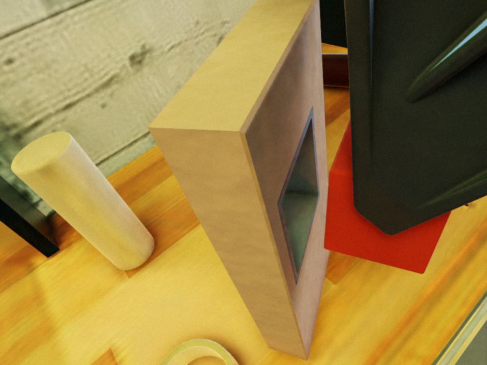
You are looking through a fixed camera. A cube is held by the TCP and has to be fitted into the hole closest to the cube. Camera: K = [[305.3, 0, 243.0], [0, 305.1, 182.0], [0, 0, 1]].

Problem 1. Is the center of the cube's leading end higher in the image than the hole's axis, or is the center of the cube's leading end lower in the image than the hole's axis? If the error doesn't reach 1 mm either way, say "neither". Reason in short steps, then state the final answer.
Leading end at (336, 183), hole at (304, 198)
Gap along the axis ≈ 8.0 mm
Pushed straight in, it lands at (310, 180)
Its miss has a component of 18.0 px up in the image
Scale that way ≈ 3.17 px/mm
Offset = 18.0 / 3.17 = 5.7 mm
Answer: higher
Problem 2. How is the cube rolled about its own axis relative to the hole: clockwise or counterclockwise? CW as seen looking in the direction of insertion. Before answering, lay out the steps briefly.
Across its leading end, its midline runs from (332, 217) to (340, 141)
Matched to the hole, that would run from (334, 213) to (338, 145)
So it's rolled about 8° clockwise
Answer: clockwise
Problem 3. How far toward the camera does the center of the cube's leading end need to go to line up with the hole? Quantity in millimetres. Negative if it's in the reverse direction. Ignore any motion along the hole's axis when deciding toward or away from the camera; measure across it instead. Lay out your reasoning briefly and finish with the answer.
Leading end at (336, 183), hole at (304, 198)
Gap along the axis ≈ 8.0 mm
Pushed straight in, it lands at (310, 180)
Its miss has a component of 4.3 px away from the camera
Scale that way ≈ 0.65 px/mm
Offset = 4.3 / 0.65 = 6.6 mm
Answer: 6.6
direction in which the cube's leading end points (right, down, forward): [-0.90, -0.18, 0.39]
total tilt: 5 degrees
